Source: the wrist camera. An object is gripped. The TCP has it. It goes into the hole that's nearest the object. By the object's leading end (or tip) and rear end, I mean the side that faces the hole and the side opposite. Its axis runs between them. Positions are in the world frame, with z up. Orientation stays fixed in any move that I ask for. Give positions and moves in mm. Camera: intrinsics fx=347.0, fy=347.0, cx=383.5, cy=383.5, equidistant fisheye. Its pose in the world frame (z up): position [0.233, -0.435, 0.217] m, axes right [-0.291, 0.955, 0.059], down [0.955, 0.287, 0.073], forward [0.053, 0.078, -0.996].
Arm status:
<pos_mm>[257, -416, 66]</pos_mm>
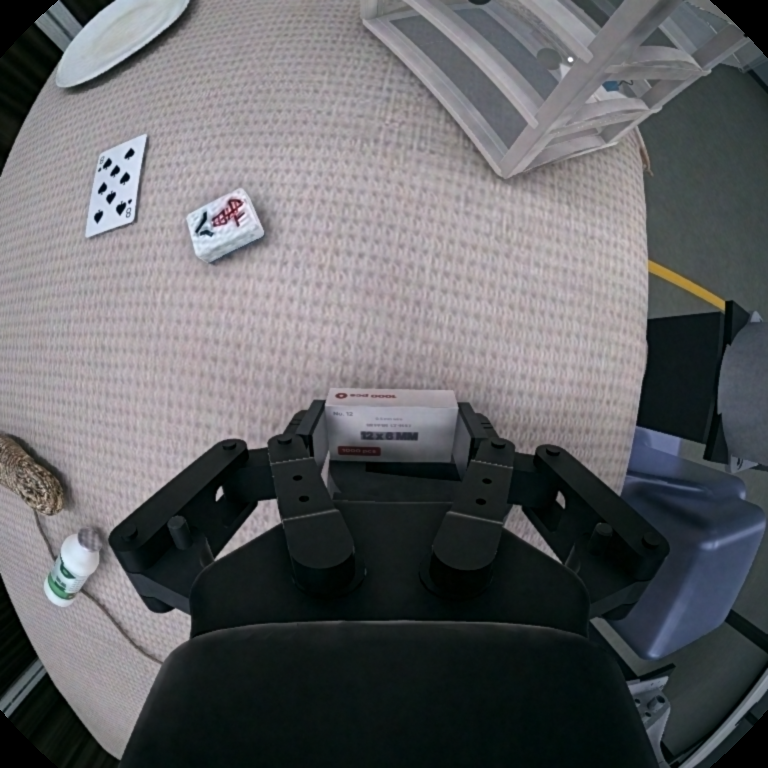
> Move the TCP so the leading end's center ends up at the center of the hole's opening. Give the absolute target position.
[260, -398, 67]

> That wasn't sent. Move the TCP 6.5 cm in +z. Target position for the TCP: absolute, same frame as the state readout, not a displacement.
[257, -416, 131]
